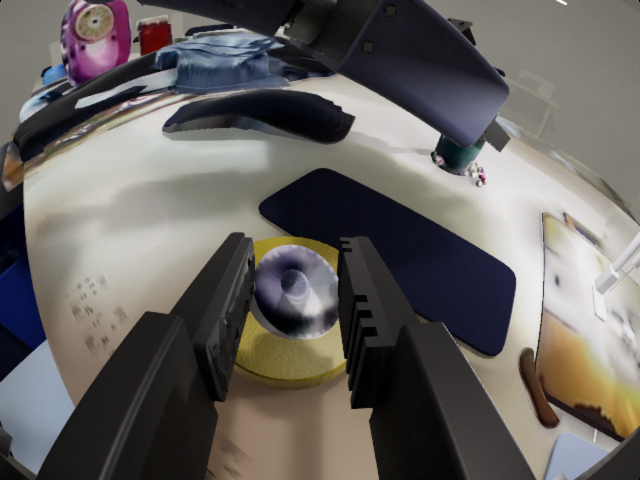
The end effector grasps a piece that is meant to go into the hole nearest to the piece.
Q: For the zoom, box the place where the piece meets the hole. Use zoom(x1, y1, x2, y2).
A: zoom(160, 200, 420, 460)
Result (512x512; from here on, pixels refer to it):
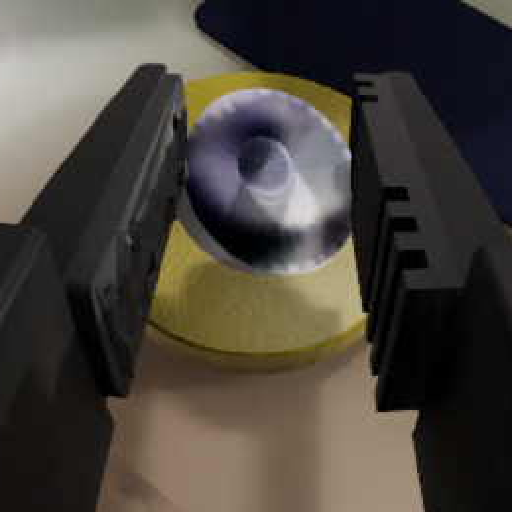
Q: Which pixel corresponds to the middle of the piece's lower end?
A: (275, 191)
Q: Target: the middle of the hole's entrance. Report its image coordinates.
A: (254, 190)
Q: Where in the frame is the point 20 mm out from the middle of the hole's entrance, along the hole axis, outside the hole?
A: (256, 124)
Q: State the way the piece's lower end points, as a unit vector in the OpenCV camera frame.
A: [-0.05, 0.31, 0.95]
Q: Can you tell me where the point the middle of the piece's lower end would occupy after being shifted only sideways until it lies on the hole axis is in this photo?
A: (257, 111)
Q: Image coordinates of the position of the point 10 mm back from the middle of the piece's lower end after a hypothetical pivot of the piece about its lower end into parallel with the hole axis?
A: (279, 148)
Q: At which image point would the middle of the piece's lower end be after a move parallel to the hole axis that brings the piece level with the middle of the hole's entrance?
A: (270, 260)
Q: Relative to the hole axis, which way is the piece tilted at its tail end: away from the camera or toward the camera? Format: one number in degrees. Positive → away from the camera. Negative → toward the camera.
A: -27
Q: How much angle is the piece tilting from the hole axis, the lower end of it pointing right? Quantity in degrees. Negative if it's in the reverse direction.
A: 3
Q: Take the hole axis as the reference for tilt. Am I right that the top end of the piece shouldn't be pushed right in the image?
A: No
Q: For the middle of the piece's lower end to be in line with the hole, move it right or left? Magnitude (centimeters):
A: Left, 0.34 cm
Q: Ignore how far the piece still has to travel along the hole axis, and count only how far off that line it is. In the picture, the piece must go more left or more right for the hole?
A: More left
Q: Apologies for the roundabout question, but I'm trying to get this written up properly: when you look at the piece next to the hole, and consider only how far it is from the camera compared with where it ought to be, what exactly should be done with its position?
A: Move it farther from the camera
